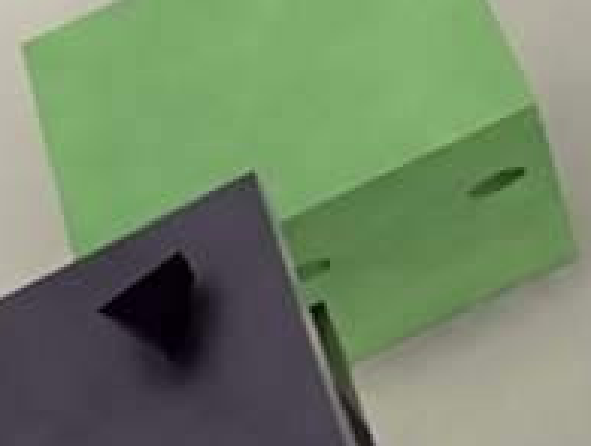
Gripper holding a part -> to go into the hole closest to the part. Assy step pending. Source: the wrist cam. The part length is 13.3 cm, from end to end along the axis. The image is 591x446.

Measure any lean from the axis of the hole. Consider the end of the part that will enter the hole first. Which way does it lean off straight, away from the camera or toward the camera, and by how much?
Away from the camera, 22°
